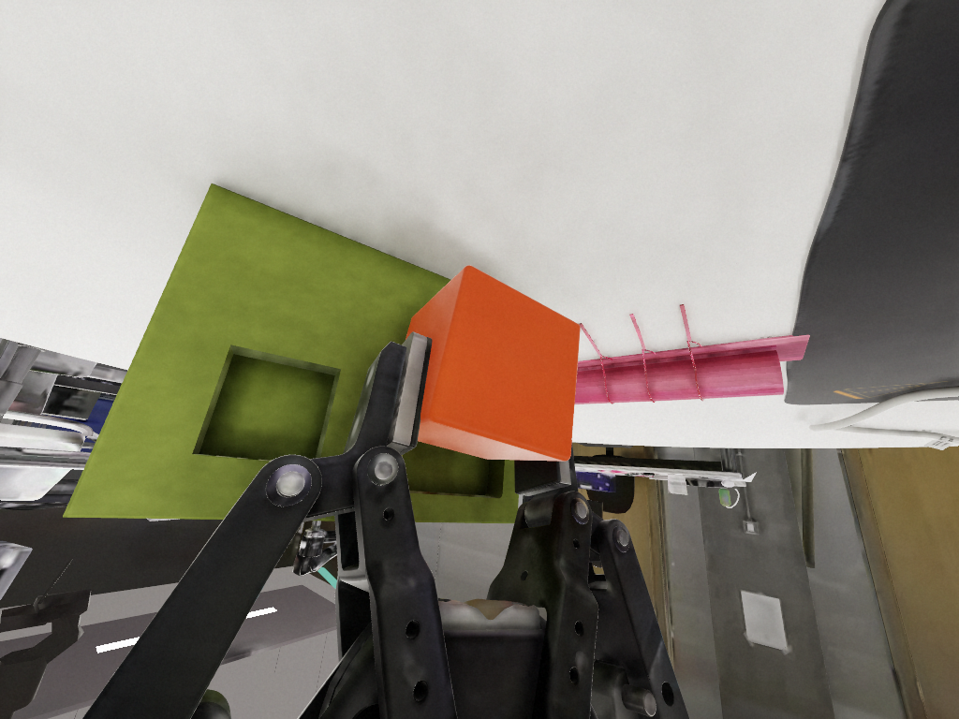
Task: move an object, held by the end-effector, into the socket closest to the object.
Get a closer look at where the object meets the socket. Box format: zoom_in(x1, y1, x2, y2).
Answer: zoom_in(240, 230, 590, 580)
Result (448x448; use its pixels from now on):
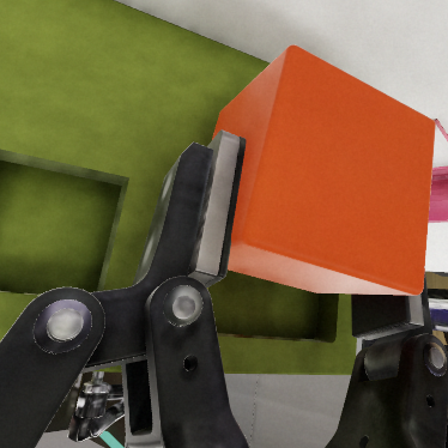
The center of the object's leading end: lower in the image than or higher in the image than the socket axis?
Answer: Higher
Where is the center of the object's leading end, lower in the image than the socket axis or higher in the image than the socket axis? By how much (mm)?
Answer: Higher, 20.9 mm
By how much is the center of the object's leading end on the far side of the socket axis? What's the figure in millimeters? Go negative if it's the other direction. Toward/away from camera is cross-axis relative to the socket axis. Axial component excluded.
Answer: -5.7
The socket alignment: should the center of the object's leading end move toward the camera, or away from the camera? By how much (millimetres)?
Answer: Away, 5.7 mm
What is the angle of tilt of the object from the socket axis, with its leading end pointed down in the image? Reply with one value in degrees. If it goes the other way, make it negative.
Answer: 1
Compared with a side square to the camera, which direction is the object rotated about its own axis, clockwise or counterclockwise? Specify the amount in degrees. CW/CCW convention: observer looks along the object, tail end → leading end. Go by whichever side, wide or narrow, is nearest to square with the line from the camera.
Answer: Clockwise, 36°
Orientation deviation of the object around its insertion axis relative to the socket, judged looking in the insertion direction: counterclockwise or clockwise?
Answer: clockwise
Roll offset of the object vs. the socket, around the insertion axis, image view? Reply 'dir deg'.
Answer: cw 6
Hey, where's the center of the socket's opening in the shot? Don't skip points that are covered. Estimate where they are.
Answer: (282, 262)
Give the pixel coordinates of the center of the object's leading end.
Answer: (268, 202)
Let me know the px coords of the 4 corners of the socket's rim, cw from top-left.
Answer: (226, 177), (344, 206), (335, 343), (200, 335)
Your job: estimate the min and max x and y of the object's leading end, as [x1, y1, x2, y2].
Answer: [175, 109, 339, 293]
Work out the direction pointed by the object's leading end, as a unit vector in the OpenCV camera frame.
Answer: [-0.52, 0.24, 0.82]
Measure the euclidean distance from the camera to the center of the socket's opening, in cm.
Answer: 15.7 cm
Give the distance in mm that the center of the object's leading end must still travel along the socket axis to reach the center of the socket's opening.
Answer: 8.9 mm
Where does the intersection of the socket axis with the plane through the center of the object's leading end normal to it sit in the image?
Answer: (295, 261)
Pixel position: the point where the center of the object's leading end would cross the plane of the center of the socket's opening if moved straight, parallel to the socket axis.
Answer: (257, 206)
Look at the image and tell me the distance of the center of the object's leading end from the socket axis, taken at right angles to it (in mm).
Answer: 21.7 mm
